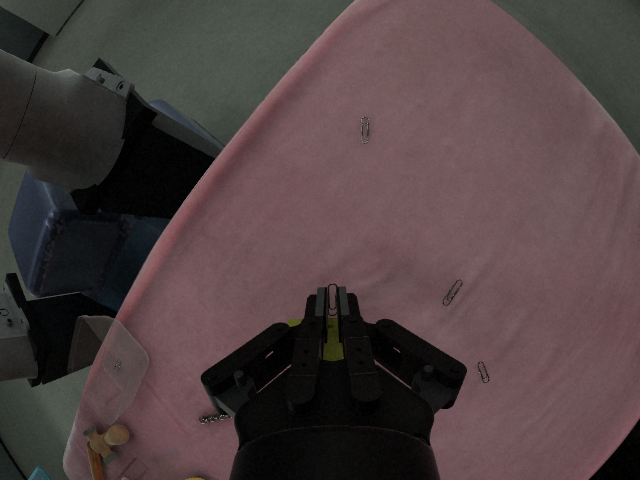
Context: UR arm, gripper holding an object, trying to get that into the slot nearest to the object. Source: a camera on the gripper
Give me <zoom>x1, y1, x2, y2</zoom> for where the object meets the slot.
<zoom>290, 260, 390, 360</zoom>
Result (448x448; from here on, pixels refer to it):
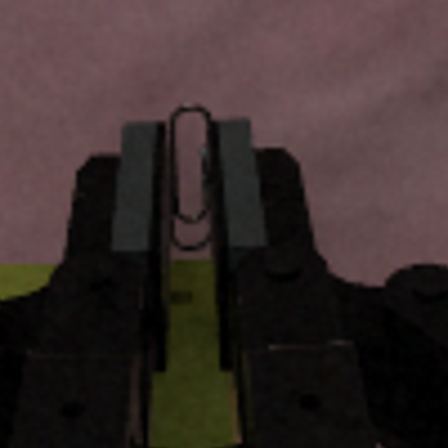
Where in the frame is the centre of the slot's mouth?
[164, 298]
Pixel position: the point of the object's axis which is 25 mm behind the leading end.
[187, 123]
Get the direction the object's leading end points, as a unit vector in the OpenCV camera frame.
[0.05, 0.93, 0.36]
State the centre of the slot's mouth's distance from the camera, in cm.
21.0 cm
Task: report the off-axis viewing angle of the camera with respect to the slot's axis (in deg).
51°
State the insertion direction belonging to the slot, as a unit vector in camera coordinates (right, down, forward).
[0.13, 0.92, 0.36]
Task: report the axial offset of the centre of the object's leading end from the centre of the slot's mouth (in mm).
2.3 mm
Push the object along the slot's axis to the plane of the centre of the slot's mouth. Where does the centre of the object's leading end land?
[194, 261]
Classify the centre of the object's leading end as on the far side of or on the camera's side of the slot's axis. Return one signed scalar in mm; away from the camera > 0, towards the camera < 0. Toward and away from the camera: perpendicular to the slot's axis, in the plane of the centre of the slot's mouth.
8.8
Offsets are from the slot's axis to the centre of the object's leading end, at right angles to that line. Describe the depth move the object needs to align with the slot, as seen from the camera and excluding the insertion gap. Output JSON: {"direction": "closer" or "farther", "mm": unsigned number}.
{"direction": "closer", "mm": 8.8}
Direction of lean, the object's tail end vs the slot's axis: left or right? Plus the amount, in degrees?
Right, 5°
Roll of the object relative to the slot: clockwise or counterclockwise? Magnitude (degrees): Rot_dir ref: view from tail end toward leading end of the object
Unclear from this view: somewhere between 19° clockwise and 17° counterclockwise. A closer look or another angle would help.
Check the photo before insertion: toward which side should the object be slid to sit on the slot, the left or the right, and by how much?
The left, 5.7 mm
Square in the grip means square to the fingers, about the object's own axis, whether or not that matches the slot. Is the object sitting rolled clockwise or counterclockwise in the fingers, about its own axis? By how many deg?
Can't tell exactly from this view: probably between 4° clockwise and 32° counterclockwise. A closer look or another angle would help.
